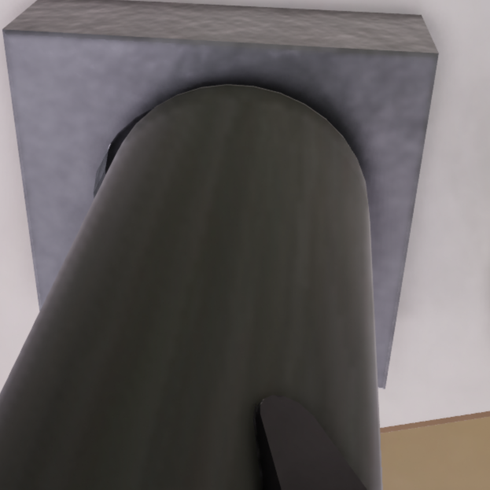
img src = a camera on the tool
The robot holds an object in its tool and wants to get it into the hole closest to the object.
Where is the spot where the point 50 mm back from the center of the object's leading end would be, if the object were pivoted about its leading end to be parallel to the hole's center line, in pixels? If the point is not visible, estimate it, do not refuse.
(210, 358)

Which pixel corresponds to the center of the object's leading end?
(237, 197)

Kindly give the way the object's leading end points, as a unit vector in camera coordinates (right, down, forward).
[0.13, -0.40, 0.91]

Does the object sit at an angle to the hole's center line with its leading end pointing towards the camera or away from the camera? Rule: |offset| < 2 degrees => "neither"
neither

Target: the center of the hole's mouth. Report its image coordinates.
(223, 214)

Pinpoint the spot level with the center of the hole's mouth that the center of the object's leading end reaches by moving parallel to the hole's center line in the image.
(238, 191)

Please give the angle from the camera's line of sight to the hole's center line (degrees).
36 degrees

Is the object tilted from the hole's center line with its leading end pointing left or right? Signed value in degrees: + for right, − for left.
1

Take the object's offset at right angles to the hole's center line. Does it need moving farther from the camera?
Yes.

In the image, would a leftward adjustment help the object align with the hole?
Yes

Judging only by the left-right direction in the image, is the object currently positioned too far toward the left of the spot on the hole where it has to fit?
No
